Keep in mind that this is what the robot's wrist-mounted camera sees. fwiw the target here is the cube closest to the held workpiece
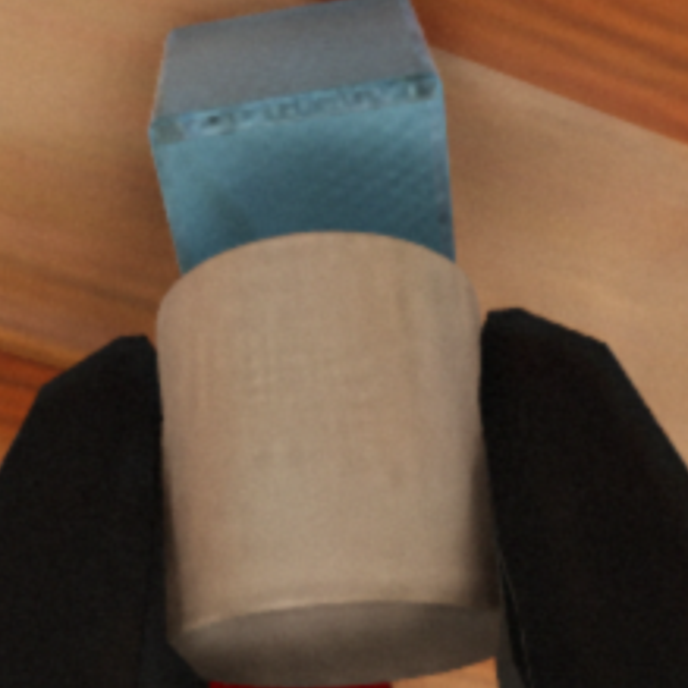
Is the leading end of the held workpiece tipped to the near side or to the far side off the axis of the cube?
near side
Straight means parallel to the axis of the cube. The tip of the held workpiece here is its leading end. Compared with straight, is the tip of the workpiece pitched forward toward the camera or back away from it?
The tip is pitched forward toward the camera.
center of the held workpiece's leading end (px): (317, 315)
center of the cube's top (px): (314, 242)
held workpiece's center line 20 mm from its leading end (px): (332, 527)
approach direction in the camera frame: [-0.04, -0.54, 0.84]
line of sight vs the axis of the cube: 30°
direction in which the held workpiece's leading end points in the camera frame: [-0.05, -0.87, 0.49]
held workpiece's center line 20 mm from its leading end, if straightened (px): (332, 459)
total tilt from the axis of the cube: 27°
